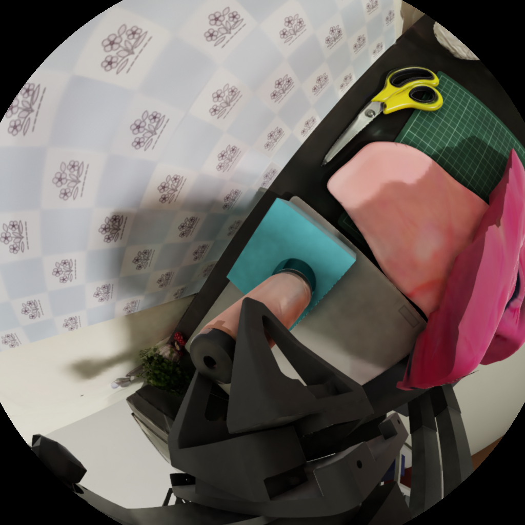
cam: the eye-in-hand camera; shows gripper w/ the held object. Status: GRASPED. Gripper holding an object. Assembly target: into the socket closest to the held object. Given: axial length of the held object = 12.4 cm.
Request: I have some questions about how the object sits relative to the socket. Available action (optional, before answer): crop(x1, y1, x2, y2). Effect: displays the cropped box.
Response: crop(120, 210, 330, 420)
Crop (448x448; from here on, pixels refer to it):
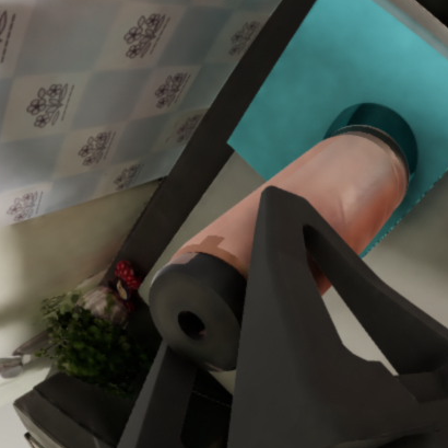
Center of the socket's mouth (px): (368, 153)
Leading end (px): (361, 173)
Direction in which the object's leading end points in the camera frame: [0.43, -0.17, 0.88]
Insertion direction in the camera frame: [0.45, -0.17, 0.88]
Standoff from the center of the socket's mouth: 7 mm
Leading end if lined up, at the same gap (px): (363, 157)
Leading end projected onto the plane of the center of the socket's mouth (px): (365, 169)
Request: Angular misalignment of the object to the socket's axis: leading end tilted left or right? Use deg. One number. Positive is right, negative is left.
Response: -1
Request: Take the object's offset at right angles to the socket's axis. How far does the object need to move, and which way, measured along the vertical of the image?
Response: 8 mm toward the top
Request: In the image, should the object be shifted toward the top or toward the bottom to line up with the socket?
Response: Toward the top
